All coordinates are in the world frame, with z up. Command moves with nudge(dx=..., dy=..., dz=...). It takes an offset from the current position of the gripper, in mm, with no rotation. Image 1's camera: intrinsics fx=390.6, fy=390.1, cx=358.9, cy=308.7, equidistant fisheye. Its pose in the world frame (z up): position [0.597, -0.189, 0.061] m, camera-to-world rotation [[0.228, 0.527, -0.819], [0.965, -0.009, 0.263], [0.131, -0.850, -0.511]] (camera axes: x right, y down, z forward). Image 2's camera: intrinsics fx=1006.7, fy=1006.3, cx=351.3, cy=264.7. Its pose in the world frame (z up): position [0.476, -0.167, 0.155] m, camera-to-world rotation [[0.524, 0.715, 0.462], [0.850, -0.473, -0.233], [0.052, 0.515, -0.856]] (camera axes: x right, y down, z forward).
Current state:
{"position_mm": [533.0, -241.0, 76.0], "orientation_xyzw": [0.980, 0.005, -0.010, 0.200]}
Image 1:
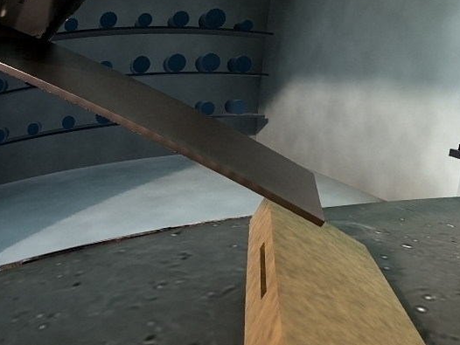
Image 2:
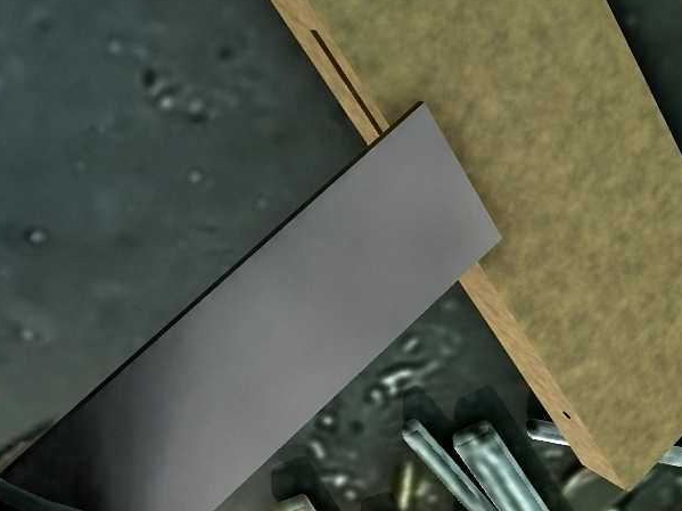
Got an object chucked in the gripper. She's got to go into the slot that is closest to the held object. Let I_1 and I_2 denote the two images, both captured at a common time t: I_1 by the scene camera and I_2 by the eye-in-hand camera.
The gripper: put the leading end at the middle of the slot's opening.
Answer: nudge(dx=-8.3, dy=-8.7, dz=-17.5)
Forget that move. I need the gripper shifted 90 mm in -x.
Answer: nudge(dx=-90.0, dy=0.0, dz=0.0)
